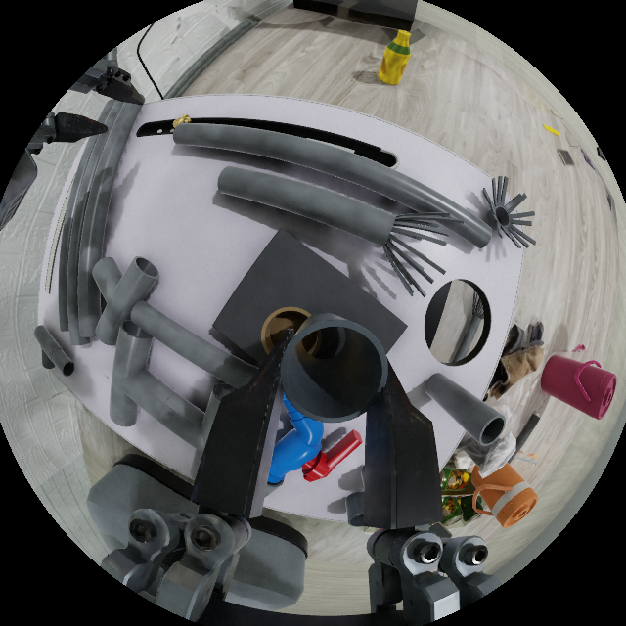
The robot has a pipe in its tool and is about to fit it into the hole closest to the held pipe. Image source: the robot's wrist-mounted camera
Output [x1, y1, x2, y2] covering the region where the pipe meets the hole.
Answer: [170, 220, 390, 440]
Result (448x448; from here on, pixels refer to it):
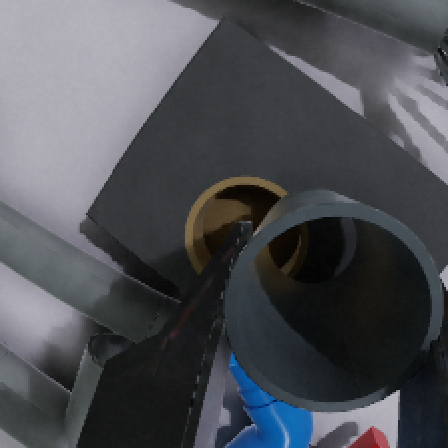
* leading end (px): [312, 239]
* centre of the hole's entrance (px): [245, 238]
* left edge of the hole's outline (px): [192, 238]
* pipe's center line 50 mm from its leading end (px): [323, 277]
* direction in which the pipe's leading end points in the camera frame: [0.01, -0.03, 1.00]
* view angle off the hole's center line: 13°
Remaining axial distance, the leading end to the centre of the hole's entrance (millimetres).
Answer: Hard to tell when looking along the axis: about 0 to 10 mm. A side view would settle it.
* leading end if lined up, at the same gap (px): [242, 243]
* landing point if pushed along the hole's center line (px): [311, 234]
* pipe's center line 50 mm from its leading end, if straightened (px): [321, 293]
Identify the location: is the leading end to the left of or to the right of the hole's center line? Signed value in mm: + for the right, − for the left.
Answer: +20
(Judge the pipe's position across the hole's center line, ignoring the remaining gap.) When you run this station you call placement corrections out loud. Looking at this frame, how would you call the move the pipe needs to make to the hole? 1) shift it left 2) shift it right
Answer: 1
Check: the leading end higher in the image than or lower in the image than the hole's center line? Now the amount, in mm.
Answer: higher, 1 mm
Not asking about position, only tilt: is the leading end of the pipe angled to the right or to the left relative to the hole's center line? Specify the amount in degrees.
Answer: left, 1°
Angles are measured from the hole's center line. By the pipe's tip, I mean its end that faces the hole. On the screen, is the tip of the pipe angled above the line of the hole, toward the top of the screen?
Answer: No
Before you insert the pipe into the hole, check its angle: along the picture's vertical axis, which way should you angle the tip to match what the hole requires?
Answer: Up
